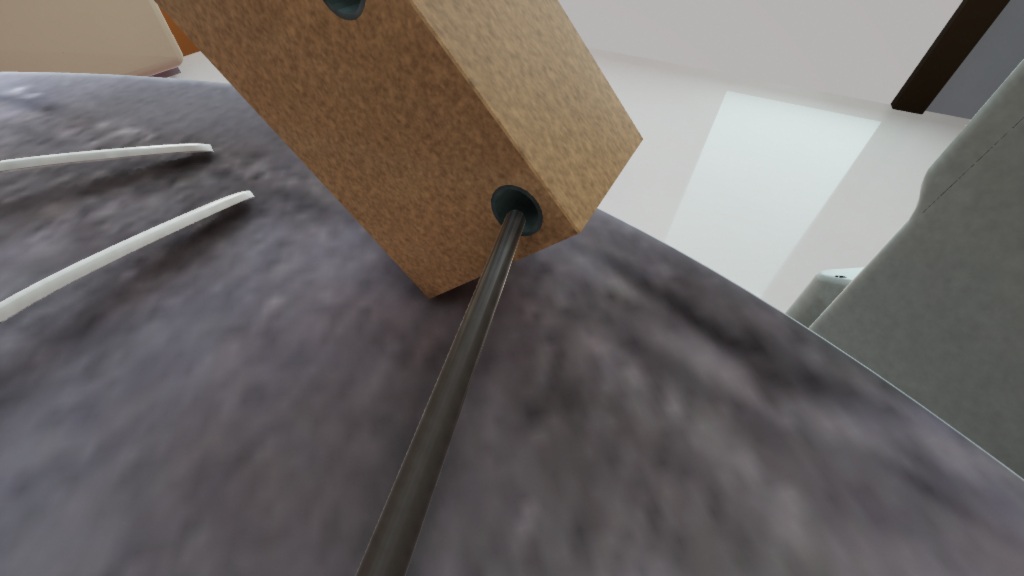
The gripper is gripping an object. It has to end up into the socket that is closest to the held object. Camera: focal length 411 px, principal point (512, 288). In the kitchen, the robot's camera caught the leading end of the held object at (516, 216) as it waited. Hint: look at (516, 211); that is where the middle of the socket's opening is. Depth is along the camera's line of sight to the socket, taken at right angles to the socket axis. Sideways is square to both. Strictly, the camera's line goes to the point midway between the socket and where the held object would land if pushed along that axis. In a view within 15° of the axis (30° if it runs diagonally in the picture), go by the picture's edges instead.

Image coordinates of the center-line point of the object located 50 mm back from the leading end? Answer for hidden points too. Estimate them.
(420, 471)
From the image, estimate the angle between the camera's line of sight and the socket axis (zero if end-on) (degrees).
44°
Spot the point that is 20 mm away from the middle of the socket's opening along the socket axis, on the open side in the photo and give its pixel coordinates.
(460, 274)
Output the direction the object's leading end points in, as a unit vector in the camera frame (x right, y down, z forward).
[0.23, -0.70, 0.68]
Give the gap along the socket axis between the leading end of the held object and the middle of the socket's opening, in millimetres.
1 mm
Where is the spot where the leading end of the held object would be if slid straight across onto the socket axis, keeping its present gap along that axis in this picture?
(514, 213)
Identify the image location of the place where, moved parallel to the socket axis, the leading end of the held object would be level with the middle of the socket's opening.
(518, 214)
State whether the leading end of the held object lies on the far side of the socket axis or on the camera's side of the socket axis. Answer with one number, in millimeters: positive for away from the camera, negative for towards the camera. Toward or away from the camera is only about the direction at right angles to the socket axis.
0
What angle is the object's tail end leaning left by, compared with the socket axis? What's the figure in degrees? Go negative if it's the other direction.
-13
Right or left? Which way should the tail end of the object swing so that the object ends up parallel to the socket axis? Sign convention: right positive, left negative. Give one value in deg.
-13
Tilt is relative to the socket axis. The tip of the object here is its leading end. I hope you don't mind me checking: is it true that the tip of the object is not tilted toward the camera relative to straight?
Yes
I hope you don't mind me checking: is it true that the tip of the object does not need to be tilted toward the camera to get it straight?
No
